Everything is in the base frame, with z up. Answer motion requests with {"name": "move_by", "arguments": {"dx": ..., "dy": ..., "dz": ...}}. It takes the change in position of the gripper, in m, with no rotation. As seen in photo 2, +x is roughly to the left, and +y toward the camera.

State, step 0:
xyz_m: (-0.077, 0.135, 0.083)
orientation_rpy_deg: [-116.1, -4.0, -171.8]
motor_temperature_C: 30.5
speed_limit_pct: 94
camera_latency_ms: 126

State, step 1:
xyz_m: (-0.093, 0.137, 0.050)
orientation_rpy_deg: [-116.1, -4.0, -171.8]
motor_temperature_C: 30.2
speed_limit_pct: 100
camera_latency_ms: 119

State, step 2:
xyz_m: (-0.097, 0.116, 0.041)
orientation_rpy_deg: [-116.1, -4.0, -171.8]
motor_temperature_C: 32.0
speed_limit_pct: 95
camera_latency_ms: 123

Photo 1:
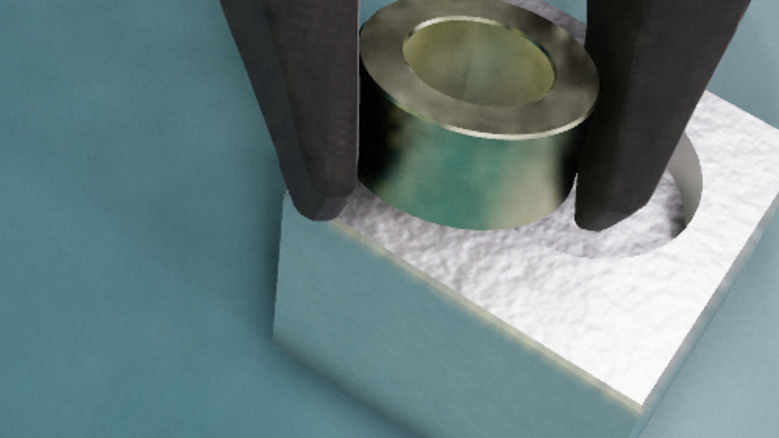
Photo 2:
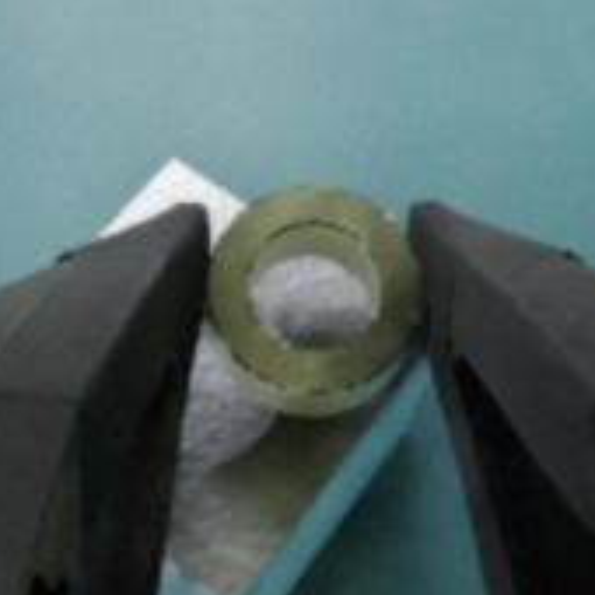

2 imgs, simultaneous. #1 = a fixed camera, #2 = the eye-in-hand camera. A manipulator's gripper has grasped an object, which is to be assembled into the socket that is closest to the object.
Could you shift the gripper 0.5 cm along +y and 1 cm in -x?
{"name": "move_by", "arguments": {"dx": -0.010, "dy": 0.005, "dz": 0.000}}

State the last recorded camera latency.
123 ms

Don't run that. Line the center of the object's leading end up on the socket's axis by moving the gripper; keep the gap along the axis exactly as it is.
{"name": "move_by", "arguments": {"dx": 0.015, "dy": 0.007, "dz": 0.000}}

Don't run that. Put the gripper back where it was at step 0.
{"name": "move_by", "arguments": {"dx": 0.020, "dy": 0.019, "dz": 0.042}}
